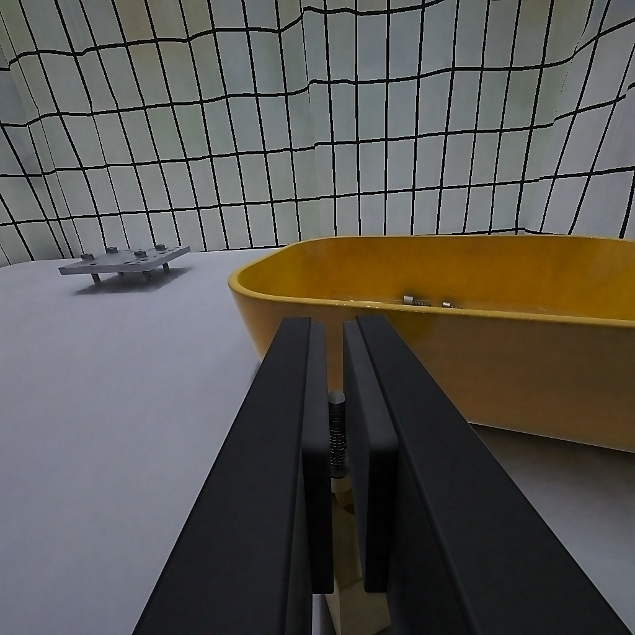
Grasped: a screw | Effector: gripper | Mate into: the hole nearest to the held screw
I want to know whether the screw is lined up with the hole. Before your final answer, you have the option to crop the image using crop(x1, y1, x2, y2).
crop(220, 370, 430, 580)
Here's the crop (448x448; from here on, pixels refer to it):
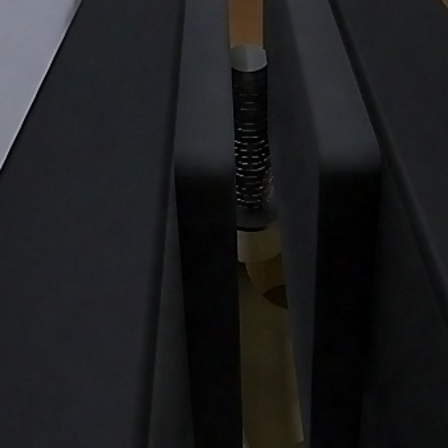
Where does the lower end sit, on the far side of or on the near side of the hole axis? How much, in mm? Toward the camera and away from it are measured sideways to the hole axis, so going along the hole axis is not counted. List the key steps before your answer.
Lower end at x=250, y=227, hole at x=293, y=258
Gap along the axis ≈ 2.4 mm
Pushed straight in, it lands at x=250, y=240
Its miss has a component of 15.9 px to the far side
Scale that way ≈ 7.91 px/mm
Offset = 15.9 / 7.91 = 2.0 mm
Answer: Far side, 2.0 mm
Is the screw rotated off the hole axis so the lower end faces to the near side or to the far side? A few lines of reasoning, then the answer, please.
If it were straight, the screw would be seen about 34° from end-on
It's seen about 38° from end-on
Its tail end leans 38 - 34 = 4° to the far side, so its lower end points to the near side
Answer: Near side
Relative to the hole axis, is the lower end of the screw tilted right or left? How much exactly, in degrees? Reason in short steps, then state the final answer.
Lower end at x=250, y=227
20 mm back along its center line: x=248, y=100
If it were straight, that would be at x=245, y=110
The difference has a component of 2.1 px right
At about 8.95 px/mm, that's 2.1 / 8.95 = 0.2 mm
Its tail end leans asin(0.2 / 20) = 1° that way, so its lower end points left
Answer: Left, 1°
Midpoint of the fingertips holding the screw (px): x=244, y=2
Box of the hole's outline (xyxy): [245, 212, 343, 310]
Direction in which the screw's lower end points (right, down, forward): [0.04, 0.93, 0.36]
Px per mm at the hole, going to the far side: 8.2
